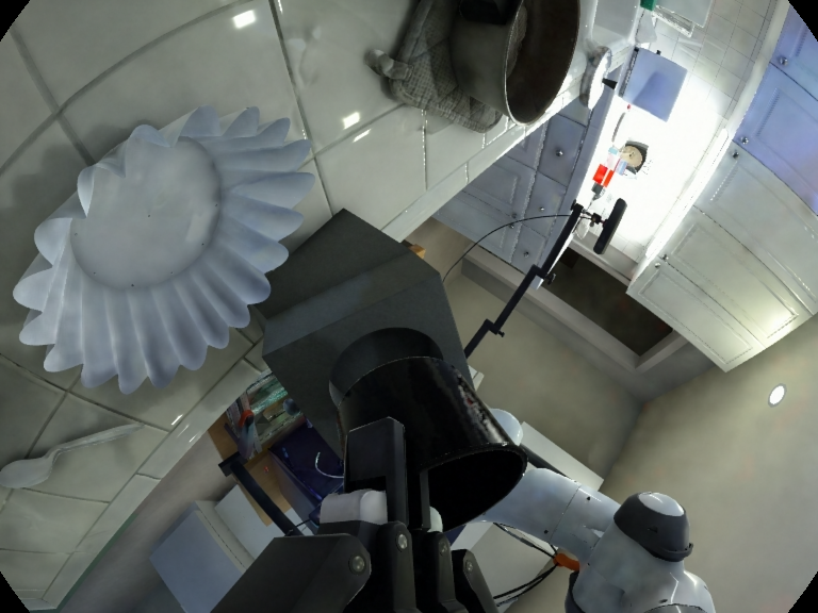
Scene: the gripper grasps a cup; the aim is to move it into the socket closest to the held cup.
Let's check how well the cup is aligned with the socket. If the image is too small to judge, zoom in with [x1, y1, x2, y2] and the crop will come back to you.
[210, 260, 500, 550]
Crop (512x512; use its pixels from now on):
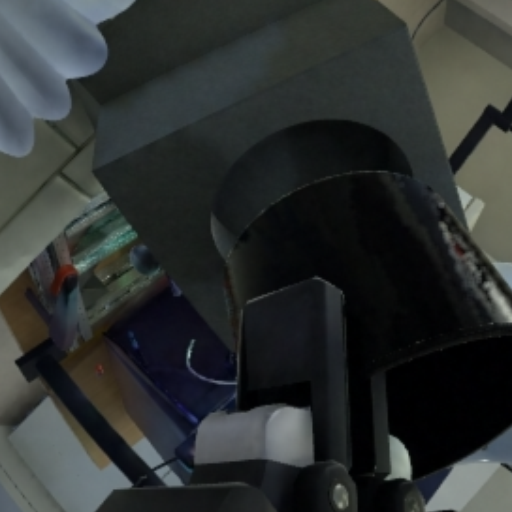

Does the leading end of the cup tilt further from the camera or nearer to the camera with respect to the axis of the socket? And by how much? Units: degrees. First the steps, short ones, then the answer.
If it were straight, the cup would be seen about 45° from end-on
It's seen about 50° from end-on
Its tail end leans 50 - 45 = 5° further from the camera, so its leading end points nearer to the camera
=> Nearer, 5 degrees

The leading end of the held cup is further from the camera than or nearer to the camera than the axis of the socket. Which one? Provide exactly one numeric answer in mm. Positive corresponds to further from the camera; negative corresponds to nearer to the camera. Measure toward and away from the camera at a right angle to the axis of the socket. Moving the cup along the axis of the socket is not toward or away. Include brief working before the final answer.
Leading end at [339, 259], socket at [316, 212]
Gap along the axis ≈ 33.7 mm
Pushed straight in, it lands at [310, 196]
Its miss has a component of 17.7 px nearer to the camera
Scale that way ≈ 2.24 px/mm
Offset = 17.7 / 2.24 = 7.9 mm
=> -7.9

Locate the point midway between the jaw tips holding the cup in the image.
[312, 310]

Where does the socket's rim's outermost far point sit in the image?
[346, 278]

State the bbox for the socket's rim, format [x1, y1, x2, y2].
[211, 119, 414, 289]

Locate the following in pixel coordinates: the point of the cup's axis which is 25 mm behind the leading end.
[367, 322]

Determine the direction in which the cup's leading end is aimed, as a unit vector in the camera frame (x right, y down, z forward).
[-0.32, -0.48, 0.81]

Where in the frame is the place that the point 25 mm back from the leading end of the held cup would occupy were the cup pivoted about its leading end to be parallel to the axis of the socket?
[366, 317]

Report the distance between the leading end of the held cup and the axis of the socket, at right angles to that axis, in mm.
7.9 mm

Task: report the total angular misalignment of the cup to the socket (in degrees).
5 degrees
